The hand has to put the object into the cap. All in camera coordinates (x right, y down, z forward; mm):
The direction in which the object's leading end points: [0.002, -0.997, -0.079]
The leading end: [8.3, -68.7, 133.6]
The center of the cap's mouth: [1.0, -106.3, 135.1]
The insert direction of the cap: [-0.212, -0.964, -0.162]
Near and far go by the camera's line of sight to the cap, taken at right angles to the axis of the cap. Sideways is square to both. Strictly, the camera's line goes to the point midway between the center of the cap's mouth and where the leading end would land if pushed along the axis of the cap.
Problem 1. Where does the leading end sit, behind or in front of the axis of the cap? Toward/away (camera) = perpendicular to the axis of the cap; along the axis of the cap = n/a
in front

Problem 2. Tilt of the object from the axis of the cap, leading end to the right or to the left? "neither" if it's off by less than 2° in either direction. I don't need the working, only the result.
right

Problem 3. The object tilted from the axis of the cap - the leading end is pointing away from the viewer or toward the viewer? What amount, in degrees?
7° away
